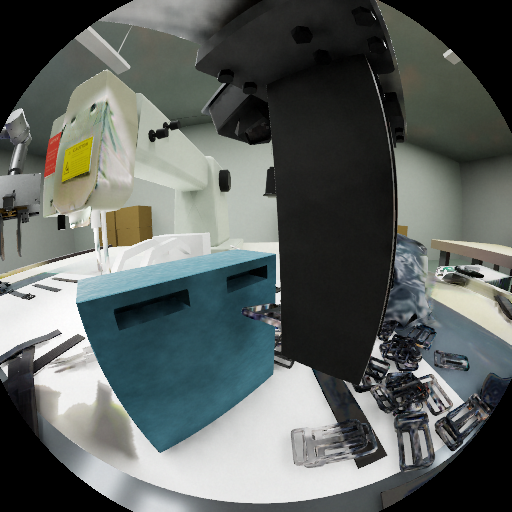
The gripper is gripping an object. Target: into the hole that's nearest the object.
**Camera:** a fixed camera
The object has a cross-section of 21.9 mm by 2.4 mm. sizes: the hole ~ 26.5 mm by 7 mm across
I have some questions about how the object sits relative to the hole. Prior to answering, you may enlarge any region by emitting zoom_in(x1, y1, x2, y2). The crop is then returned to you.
zoom_in(180, 260, 320, 400)
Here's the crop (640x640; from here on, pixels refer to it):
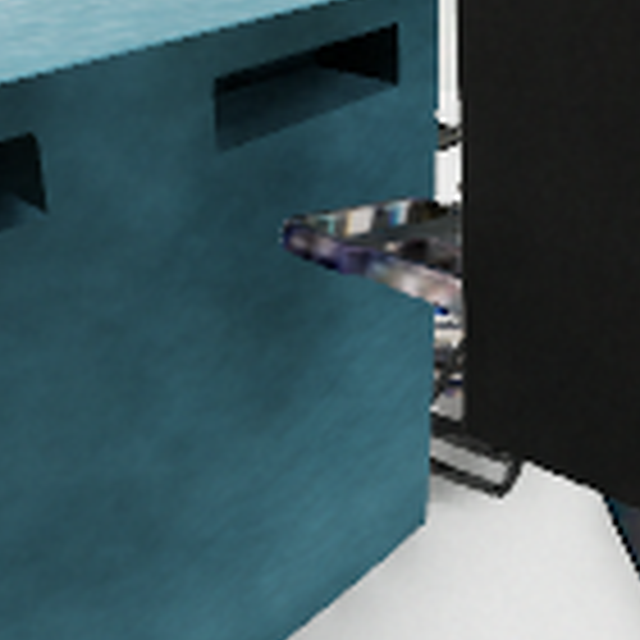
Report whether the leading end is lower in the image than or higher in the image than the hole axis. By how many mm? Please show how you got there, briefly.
Leading end at [349, 216], hole at [316, 82]
Gap along the axis ≈ 6.1 mm
Pushed straight in, it lands at [302, 200]
Its miss has a component of 117.0 px down in the image
Scale that way ≈ 10.12 px/mm
Offset = 117.0 / 10.12 = 11.6 mm
Answer: 11.6 mm lower
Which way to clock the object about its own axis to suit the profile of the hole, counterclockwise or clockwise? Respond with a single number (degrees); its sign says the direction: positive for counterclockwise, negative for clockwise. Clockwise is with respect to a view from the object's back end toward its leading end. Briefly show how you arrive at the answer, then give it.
Across its leading end, its midline runs from [347, 228] to [351, 204]
Matched to the hole, that would run from [349, 227] to [349, 205]
So it's rolled about 14° clockwise
Answer: +14
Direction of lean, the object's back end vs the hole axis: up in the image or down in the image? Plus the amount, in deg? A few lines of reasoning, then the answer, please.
Leading end at [349, 216]
10 mm back along its center line: [435, 246]
If it were straight, that would be at [435, 246]
The difference has a component of 0.1 px up in the image
At about 11.13 px/mm, that's 0.1 / 11.13 = 0.0 mm
Its back end leans asin(0.0 / 10) = 0° that way
Answer: 0°
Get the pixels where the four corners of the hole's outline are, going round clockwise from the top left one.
[211, 78], [399, 22], [399, 84], [216, 154]
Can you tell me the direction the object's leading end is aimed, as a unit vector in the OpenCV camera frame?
[-0.76, -0.11, 0.64]
